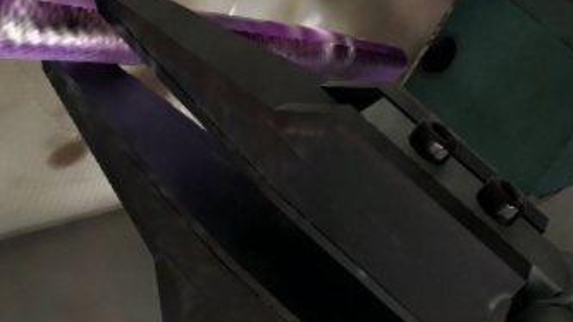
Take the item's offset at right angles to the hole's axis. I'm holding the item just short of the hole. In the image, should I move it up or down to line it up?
up
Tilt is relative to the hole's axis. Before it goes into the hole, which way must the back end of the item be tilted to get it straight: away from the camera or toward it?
The back end must be tilted 4.6° away from the camera.
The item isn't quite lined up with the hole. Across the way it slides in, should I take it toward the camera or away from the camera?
away
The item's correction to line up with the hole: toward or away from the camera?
Away
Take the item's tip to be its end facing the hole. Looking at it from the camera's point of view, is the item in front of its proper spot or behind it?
front
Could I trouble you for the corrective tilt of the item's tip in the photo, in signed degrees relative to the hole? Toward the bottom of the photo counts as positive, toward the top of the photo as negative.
-2.6°
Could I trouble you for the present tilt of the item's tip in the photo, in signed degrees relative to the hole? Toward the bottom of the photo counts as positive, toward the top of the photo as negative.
+2.6°
